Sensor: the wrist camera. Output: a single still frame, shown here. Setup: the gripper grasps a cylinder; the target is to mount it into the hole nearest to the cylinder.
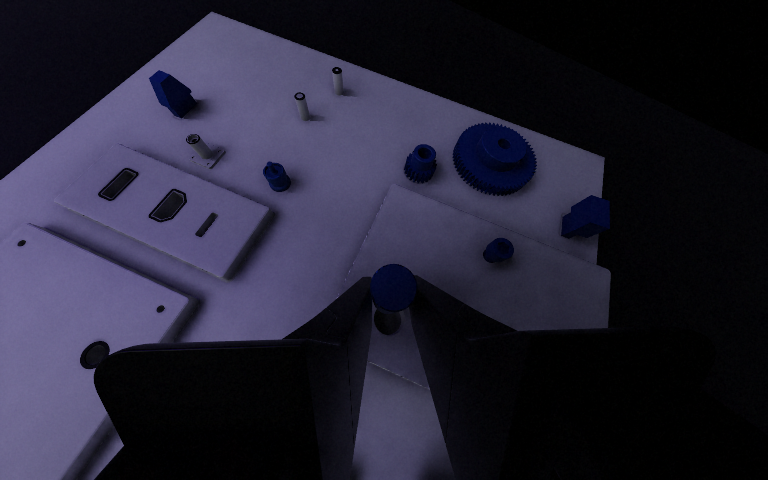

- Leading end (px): [388, 298]
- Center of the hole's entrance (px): [389, 318]
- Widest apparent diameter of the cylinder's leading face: 31 px
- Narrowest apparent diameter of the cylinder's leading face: 30 px
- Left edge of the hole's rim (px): [373, 318]
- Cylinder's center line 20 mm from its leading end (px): [389, 294]
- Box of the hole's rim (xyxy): [374, 302, 404, 335]
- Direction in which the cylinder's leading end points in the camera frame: [-0.02, 0.31, 0.95]
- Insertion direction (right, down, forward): [-0.08, 0.35, 0.93]
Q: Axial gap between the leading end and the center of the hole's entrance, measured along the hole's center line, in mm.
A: Unclear when looking along the axis: about 0 to 8 mm. A look from the side would settle it.
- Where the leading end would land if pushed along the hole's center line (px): [386, 299]
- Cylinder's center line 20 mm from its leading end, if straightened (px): [392, 292]
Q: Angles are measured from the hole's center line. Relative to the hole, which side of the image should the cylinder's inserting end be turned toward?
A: Left
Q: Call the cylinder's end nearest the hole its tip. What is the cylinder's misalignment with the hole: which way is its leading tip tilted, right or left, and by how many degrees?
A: Right, 3 degrees
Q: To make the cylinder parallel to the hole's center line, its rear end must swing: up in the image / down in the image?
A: Up
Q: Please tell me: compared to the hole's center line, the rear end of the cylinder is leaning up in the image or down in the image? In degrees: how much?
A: Down, 3°
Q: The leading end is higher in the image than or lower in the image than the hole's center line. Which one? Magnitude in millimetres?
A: Higher, 9.9 mm
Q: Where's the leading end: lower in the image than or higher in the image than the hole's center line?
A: Higher
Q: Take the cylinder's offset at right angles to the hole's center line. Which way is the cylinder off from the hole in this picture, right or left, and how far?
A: Left, 1.4 mm
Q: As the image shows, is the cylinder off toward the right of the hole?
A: No
